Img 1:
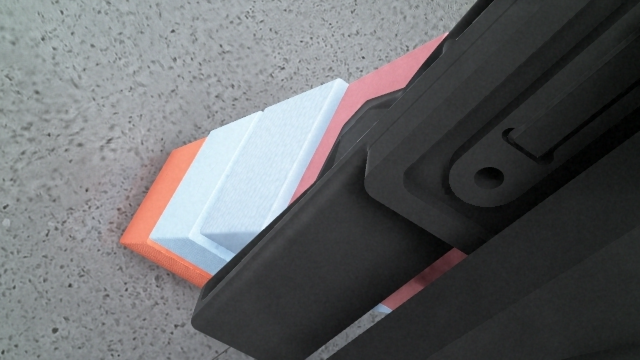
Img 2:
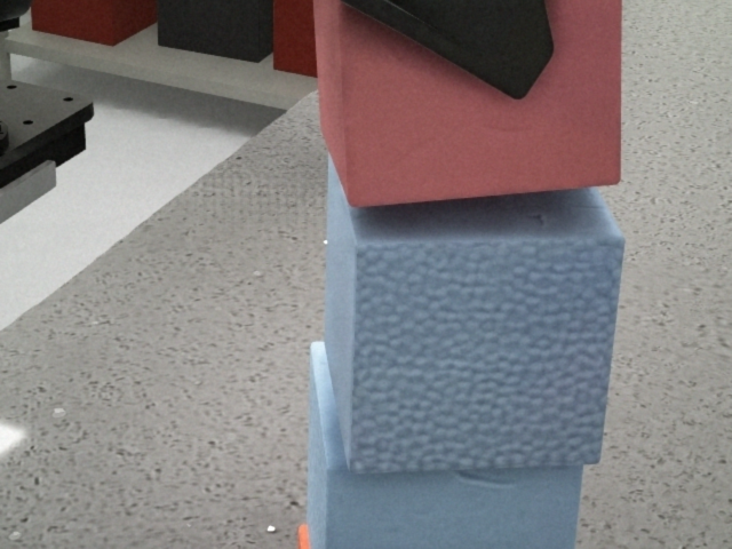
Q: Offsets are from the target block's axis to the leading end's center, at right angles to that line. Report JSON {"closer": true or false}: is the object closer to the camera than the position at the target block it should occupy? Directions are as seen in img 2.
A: {"closer": true}
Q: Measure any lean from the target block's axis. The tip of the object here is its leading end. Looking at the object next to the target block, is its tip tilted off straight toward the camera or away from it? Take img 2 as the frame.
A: Its tip is tilted off toward the camera.
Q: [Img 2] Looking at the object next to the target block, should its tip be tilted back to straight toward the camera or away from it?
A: Its tip should be tilted back away from the camera.
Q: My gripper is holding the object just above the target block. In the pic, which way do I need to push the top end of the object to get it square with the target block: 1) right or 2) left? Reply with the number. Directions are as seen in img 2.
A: 1
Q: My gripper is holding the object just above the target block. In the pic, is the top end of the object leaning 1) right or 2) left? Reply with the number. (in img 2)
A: 2
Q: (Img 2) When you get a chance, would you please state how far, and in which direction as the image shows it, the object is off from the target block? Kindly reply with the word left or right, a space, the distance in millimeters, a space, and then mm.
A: left 1.8 mm
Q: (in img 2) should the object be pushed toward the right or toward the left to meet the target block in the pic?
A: toward the right
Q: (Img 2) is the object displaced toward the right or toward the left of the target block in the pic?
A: toward the left
